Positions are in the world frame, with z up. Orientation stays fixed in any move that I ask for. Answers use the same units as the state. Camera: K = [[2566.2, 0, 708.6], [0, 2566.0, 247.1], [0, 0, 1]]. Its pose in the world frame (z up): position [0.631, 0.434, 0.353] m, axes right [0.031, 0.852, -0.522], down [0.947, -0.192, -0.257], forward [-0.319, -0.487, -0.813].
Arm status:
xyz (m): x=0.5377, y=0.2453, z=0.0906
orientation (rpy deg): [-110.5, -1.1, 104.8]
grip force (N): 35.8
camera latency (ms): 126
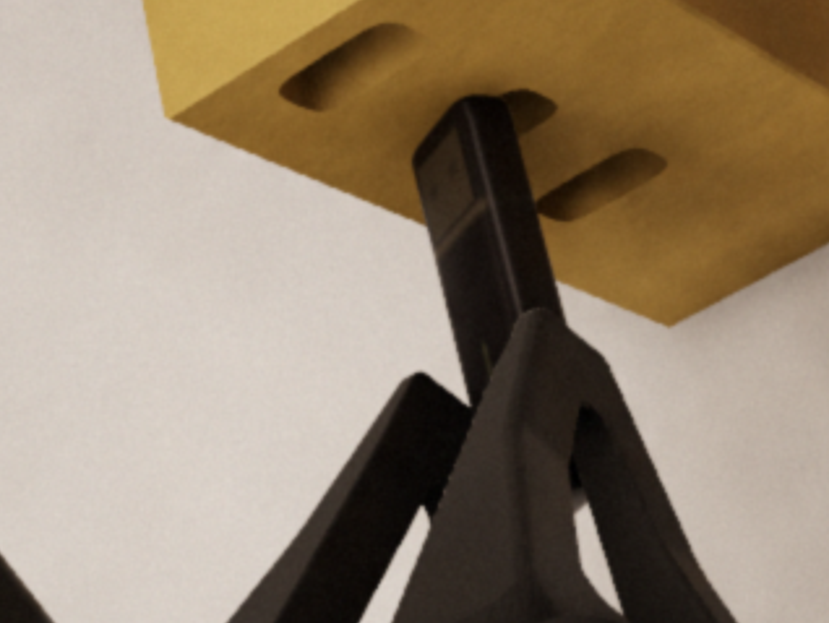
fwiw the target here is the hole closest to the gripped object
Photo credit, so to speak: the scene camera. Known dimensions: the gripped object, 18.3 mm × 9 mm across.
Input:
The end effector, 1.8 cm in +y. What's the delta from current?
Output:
x=0.0000, y=0.0180, z=0.0000
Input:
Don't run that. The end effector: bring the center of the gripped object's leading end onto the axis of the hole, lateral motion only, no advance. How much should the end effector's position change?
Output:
x=-0.0001, y=0.0004, z=-0.0063
